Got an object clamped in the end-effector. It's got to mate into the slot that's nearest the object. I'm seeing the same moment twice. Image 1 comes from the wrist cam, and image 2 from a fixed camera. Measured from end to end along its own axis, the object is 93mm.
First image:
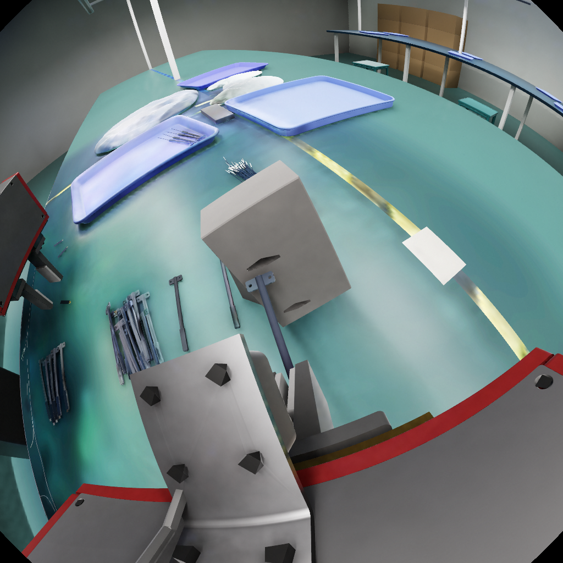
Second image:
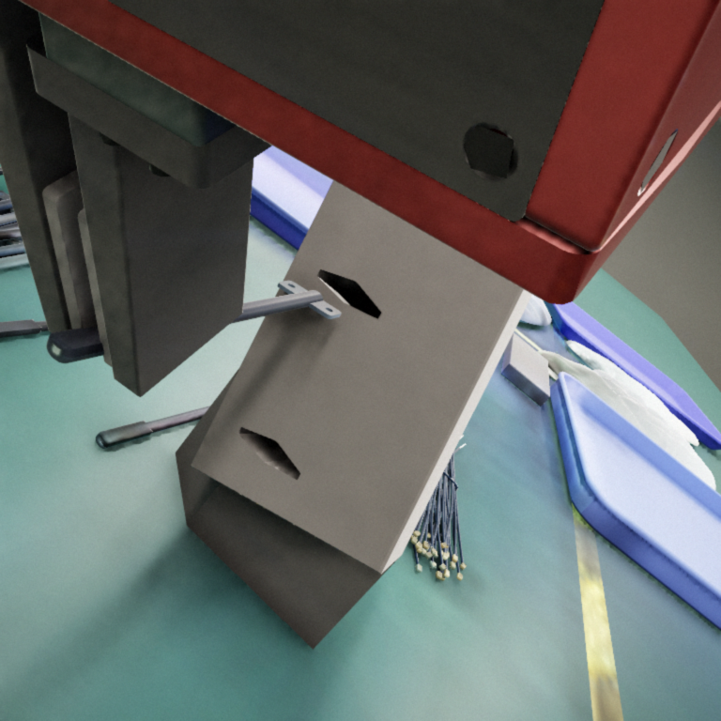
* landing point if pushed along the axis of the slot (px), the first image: (257, 274)
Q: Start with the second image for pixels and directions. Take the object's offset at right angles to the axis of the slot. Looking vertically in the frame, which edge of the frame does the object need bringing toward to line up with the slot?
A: The top edge
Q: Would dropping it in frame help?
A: No
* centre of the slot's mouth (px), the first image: (263, 262)
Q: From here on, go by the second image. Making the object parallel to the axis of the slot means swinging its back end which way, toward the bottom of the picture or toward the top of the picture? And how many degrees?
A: up, 15°
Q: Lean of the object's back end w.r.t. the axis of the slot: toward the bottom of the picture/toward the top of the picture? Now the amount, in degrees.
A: down, 15°
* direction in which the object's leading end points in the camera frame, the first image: [-0.32, -0.84, 0.45]
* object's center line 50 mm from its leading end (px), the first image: (284, 354)
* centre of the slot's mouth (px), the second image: (349, 292)
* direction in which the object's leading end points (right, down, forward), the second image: [0.42, -0.17, 0.89]
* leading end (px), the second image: (316, 297)
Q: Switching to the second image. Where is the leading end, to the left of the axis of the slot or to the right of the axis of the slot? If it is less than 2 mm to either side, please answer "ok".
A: left
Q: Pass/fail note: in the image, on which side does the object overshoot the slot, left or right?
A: Left
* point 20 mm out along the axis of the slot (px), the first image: (271, 283)
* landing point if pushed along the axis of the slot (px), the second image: (318, 298)
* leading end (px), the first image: (258, 276)
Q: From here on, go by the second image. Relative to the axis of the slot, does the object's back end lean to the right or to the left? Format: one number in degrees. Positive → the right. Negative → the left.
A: -14
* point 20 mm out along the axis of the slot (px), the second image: (332, 277)
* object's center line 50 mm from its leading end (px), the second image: (207, 319)
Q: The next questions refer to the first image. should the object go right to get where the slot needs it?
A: yes
